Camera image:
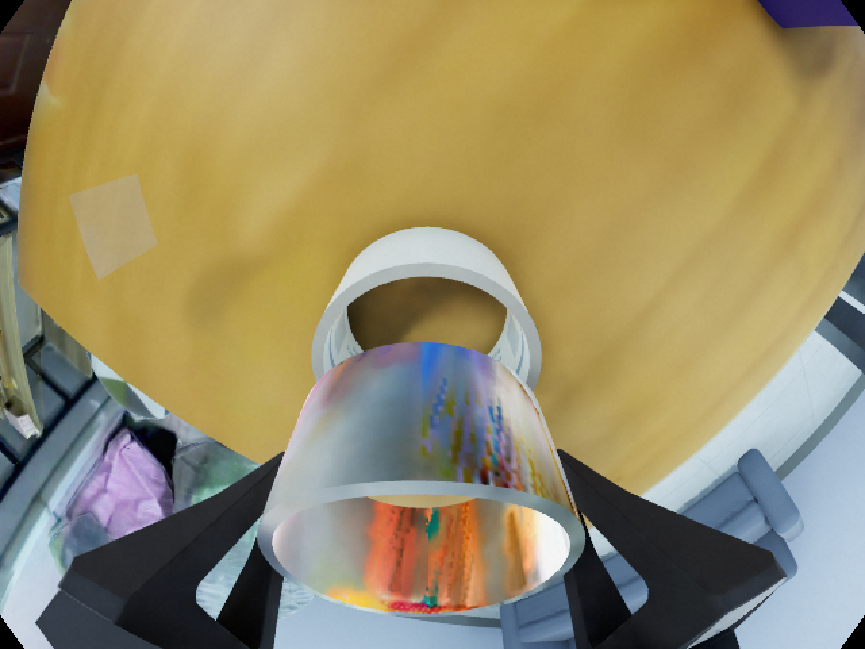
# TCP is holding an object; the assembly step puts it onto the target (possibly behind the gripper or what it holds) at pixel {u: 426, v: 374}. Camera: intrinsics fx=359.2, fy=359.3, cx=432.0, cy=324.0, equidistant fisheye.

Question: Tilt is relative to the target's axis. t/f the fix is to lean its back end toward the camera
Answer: false

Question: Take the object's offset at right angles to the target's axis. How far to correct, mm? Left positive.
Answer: -1 mm

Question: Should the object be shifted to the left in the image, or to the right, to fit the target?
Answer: It should be shifted to the right.

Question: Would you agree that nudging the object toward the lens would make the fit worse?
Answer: No

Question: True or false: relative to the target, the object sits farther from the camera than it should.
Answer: True
